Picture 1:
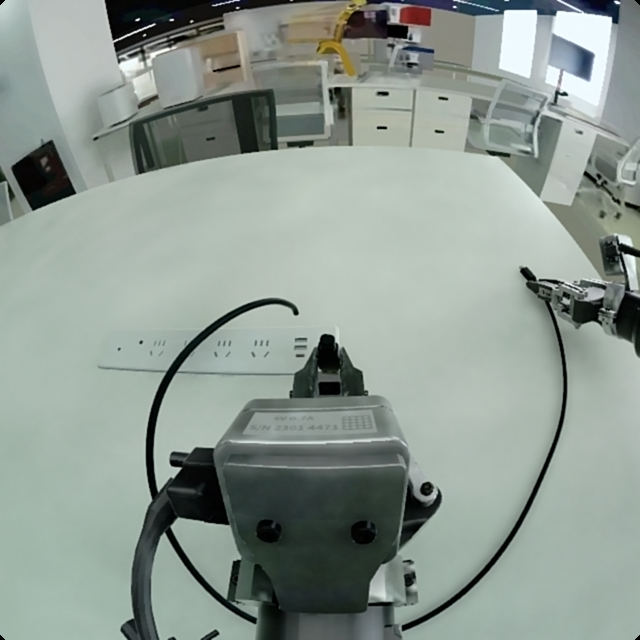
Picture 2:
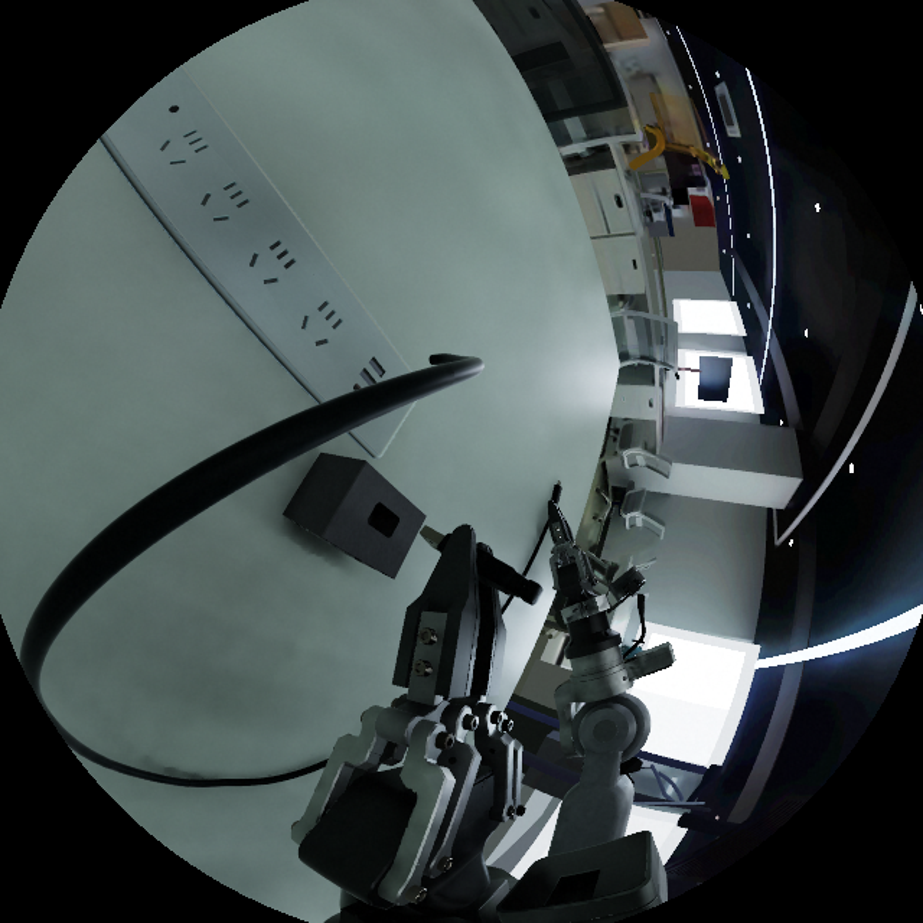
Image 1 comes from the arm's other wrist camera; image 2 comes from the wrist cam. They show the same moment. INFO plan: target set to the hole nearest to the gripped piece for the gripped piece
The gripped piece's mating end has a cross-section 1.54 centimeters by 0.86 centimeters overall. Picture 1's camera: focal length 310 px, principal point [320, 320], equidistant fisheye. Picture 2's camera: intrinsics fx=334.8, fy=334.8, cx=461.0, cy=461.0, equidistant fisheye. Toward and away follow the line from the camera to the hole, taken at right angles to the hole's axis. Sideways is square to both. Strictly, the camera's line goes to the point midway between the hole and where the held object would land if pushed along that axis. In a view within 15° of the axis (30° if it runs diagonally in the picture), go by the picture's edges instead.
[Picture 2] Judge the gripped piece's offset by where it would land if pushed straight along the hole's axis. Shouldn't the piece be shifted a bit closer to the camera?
Yes
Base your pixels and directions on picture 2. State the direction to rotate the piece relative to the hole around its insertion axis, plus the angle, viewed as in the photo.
counterclockwise, 7°
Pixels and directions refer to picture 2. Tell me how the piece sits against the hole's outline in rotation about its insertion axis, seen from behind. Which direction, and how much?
Clockwise, 7 degrees
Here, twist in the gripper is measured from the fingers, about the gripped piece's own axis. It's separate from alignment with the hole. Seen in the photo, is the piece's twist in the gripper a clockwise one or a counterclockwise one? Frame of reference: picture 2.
It's a clockwise twist.
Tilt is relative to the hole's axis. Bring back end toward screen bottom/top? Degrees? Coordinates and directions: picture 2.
Toward screen top, 9°
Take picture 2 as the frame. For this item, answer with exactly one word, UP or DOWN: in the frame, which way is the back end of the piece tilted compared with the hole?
DOWN
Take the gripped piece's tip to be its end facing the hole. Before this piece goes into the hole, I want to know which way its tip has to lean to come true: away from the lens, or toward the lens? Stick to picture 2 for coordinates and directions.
Toward the lens
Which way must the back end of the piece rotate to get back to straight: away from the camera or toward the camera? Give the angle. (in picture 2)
Away from the camera, 2°
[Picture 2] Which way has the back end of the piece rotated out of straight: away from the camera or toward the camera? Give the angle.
Toward the camera, 2°
